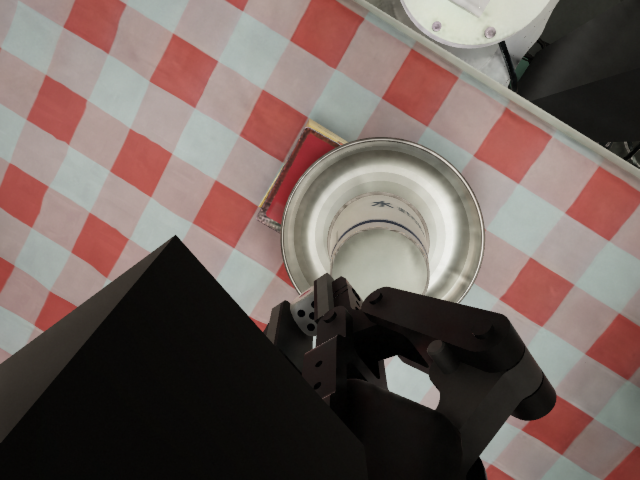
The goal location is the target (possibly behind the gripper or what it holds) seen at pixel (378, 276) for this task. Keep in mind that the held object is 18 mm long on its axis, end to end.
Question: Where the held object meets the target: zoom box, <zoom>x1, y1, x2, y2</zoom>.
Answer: <zoom>190, 50, 520, 380</zoom>
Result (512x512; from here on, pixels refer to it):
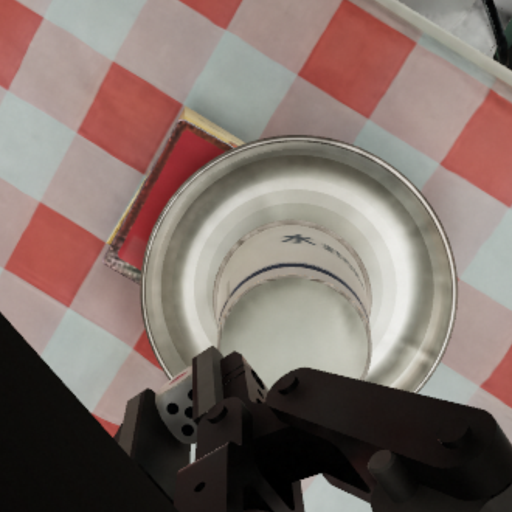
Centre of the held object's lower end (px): (199, 393)
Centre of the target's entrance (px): (292, 351)
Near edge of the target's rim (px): (305, 278)
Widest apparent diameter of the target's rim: 148 px
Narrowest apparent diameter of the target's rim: 142 px
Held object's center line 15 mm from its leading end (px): (192, 409)
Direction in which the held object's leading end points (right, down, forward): [0.14, -0.17, 0.98]
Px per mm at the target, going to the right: 3.0
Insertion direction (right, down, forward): [0.12, -0.19, 0.97]
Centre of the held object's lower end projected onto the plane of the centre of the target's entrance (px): (210, 363)
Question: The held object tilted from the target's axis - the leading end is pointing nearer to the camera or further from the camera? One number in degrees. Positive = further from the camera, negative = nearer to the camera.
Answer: +1
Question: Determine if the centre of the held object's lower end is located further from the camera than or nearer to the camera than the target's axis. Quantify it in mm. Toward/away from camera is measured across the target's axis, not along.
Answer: Further, 10 mm
